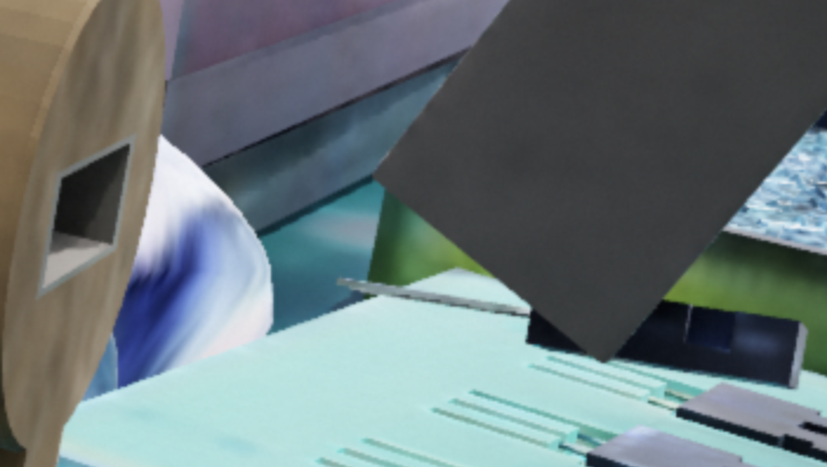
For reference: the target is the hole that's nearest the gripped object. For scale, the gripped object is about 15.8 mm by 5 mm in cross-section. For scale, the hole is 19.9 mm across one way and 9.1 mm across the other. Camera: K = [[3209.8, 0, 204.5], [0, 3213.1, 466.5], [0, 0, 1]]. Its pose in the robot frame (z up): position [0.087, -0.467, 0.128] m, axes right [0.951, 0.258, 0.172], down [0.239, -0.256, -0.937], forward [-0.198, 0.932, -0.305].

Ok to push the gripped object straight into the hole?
Not yet. Swing the gripped object's rear end 4 degrees down in the image, pivoting on its leading end. Turn it 14 degrees counterclockwise, as seen from its rear end. Then slide it straight in.
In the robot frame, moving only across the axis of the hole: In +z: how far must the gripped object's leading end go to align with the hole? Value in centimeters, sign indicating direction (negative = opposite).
0.08
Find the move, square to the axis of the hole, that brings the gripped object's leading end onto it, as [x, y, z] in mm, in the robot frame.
[0.0, 0.3, 0.8]
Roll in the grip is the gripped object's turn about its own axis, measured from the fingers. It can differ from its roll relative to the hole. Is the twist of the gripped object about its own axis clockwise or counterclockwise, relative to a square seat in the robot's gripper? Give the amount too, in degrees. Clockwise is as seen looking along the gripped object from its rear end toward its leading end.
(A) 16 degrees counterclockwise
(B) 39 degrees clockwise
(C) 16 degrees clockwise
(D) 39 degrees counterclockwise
C
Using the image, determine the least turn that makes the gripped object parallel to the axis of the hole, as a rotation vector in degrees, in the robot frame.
[0, 4, 0]
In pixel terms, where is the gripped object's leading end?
(350,285)
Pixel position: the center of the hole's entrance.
(88,213)
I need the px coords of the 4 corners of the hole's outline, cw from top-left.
(61,178), (130,142), (112,245), (42,288)
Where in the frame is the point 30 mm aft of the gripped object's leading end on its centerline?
(716,342)
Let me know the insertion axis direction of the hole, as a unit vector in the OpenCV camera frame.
[-0.95, -0.24, 0.20]
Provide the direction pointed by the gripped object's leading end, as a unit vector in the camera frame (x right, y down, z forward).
[-0.96, -0.16, 0.22]
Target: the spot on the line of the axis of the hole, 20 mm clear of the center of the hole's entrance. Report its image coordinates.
(319,267)
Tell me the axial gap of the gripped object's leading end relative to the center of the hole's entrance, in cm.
2.28 cm
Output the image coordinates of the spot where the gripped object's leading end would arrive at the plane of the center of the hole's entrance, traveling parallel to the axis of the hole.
(85,222)
